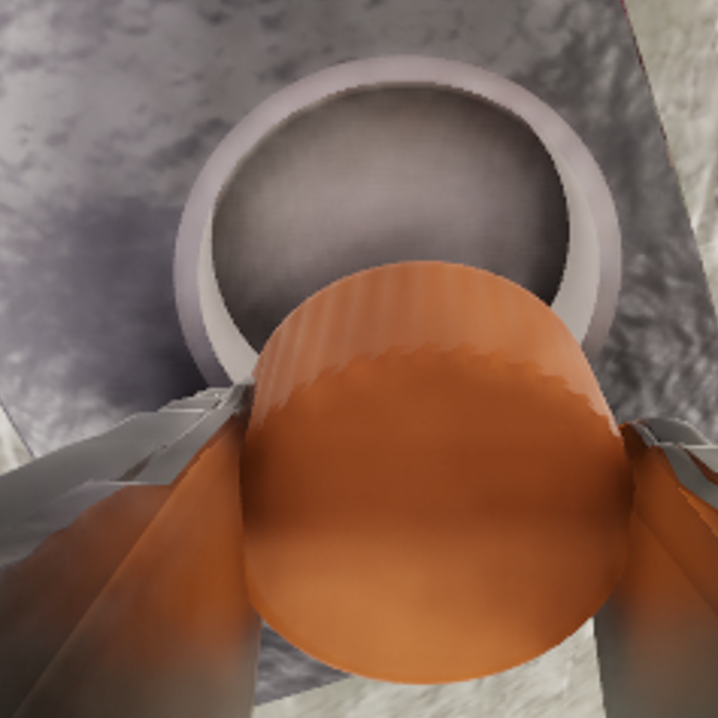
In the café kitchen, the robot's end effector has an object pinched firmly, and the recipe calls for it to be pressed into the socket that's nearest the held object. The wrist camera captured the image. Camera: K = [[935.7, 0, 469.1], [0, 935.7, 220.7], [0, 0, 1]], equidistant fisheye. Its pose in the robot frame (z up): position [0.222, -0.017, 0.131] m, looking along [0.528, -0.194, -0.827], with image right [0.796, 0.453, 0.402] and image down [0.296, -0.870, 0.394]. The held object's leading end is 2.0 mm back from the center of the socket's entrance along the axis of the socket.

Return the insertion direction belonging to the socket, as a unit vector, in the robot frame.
[0.29, 0.00, -0.96]
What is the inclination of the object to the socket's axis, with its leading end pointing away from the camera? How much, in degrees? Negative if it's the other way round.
1
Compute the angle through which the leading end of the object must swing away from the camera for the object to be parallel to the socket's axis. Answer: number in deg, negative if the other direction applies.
-1
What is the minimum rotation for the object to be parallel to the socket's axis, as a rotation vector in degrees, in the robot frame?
[-1, 3, 0]
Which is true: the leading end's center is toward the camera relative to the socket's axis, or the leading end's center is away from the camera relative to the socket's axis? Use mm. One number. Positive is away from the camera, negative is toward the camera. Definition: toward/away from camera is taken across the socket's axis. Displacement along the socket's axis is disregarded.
11.6
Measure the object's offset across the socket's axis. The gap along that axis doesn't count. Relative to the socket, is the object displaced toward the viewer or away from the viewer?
Away from the viewer
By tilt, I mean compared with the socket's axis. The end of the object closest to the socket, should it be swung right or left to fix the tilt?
It should be swung left.
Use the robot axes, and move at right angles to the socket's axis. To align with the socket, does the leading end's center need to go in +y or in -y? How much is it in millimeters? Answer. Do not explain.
+y, 9.8 mm
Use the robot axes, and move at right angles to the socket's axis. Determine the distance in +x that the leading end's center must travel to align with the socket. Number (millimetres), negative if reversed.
-6.0
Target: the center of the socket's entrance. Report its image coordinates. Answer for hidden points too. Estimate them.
(402, 284)
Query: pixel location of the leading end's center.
(421, 429)
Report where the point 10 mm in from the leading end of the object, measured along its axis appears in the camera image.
(429, 498)
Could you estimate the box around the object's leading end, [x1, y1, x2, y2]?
[245, 261, 596, 568]
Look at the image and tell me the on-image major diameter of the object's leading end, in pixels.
352 px
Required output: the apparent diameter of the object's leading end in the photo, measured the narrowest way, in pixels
306 px
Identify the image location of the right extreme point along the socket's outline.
(597, 239)
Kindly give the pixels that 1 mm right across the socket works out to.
13.1
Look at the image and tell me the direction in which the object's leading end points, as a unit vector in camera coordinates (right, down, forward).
[-0.10, -0.29, 0.95]
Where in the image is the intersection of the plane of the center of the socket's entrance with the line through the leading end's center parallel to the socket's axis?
(419, 417)
